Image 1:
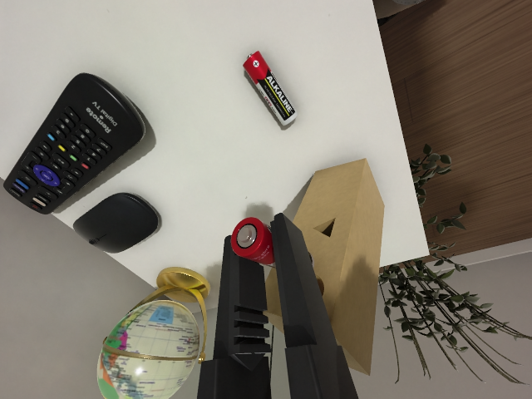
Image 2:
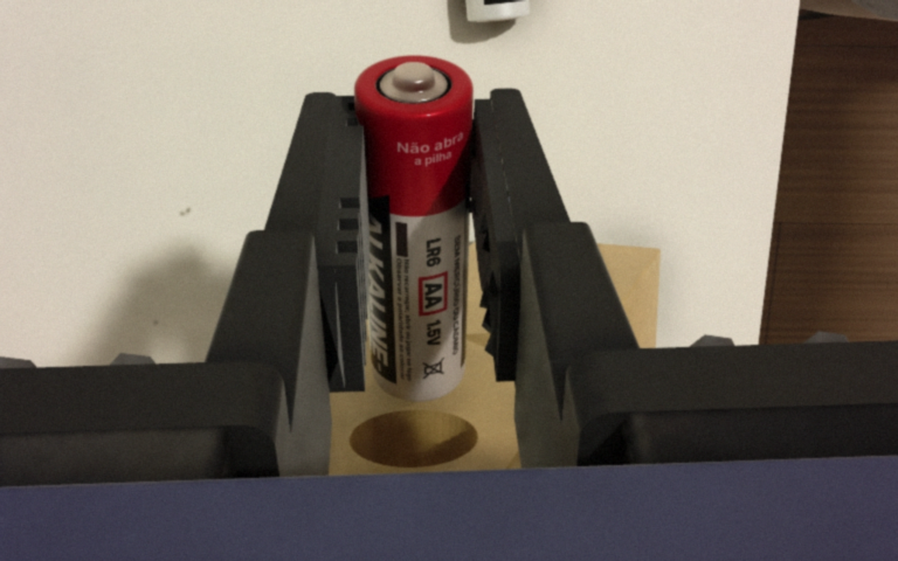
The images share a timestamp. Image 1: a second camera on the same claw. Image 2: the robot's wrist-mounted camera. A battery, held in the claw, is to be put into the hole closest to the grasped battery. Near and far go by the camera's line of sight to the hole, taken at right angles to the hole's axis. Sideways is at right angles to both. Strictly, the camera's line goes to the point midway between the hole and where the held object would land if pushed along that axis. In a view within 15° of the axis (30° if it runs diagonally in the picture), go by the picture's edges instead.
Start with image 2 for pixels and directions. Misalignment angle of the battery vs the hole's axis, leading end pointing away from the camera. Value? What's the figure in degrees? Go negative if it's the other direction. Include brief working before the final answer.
If it were straight, the battery would be seen about 68° from end-on
It's seen about 43° from end-on
Its back end leans 68 - 43 = 25° closer to the camera, so its leading end points farther from the camera
So: +25
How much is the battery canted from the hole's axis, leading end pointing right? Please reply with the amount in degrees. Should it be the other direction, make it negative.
0
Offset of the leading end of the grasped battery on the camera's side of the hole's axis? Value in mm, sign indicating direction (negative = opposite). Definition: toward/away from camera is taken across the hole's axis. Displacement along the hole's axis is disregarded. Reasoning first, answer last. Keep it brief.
Image 2: leading end at (418,369), hole at (413,436)
Image 1: leading end at (301,263), hole at (306,289)
Let g be the gap along the axis, d the offset away from image 2's camera, and s the offset to the right in image 2
s ≈ 0.9 mm
In image 2 it looks 9.9 mm out along the axis: 0.9 g + 0.44 d = 9.9
In image 1 it looks 7.1 mm across the axis (right is positive): 0.54 d + 0.84 s = 7.1
Solving: g = 5.3 mm, d = 11.7 mm
So: -11.7
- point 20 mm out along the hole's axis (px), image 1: (286,266)
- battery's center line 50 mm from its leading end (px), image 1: (244,234)
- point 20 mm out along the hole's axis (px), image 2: (410,301)
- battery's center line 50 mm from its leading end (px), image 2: (413,74)
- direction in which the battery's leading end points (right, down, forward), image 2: [-0.01, 0.75, 0.67]
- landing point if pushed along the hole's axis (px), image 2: (419,402)
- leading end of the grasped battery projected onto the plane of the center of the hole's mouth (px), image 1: (306,269)
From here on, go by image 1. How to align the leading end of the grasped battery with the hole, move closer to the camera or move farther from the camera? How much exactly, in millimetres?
closer, 9.6 mm
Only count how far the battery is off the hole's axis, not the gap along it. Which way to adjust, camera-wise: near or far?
Near.
